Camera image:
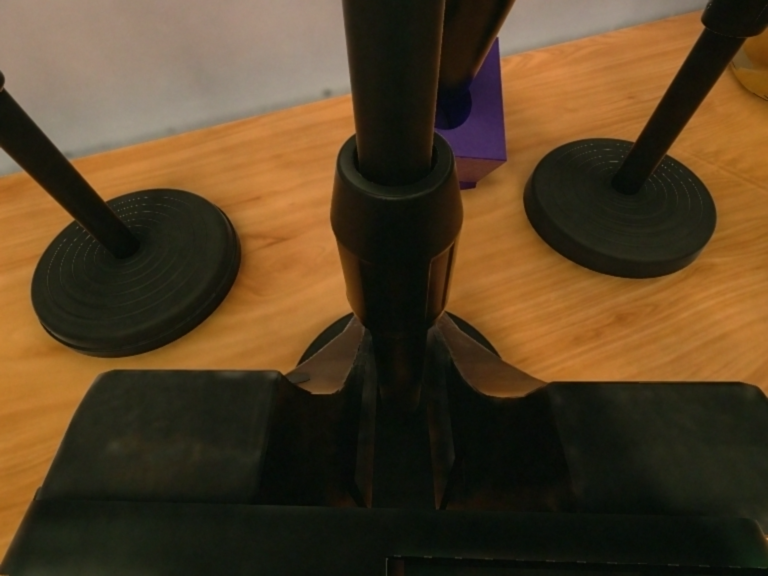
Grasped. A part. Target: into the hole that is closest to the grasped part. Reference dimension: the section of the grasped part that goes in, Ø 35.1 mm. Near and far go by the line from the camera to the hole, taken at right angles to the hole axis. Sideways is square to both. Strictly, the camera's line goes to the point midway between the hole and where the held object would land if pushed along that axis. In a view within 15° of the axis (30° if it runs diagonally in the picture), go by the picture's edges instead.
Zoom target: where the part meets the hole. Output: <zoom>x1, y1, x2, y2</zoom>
<zoom>290, 0, 490, 200</zoom>
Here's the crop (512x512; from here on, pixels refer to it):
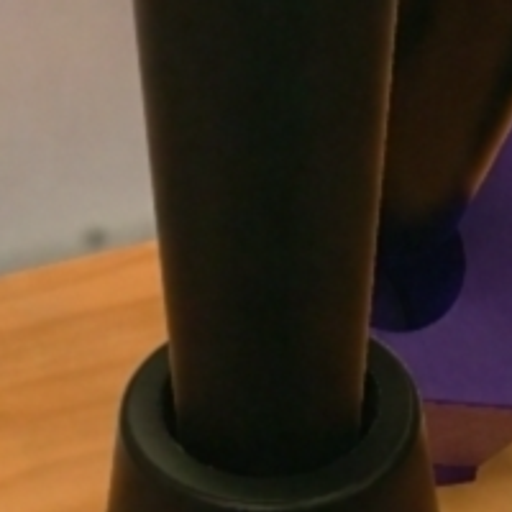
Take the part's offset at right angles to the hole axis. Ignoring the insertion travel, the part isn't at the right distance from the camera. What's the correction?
Bring it closer to the camera.
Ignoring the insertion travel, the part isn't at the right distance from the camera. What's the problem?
It's too far from the camera.
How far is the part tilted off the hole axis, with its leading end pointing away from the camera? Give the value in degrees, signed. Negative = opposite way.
0
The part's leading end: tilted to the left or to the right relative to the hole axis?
Right
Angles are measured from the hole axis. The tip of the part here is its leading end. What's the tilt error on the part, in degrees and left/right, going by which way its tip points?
9° right
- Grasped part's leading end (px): [386, 187]
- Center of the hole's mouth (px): [387, 248]
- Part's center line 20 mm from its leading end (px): [416, 113]
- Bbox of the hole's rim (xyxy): [305, 165, 465, 331]
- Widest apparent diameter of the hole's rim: 178 px
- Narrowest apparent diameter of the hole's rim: 147 px
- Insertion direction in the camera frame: [-0.27, 0.09, 0.96]
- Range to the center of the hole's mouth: 24.8 cm
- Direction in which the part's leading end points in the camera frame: [-0.15, 0.18, 0.97]
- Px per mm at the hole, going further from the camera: 3.9
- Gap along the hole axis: 9 mm
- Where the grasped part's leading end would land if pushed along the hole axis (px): [370, 211]
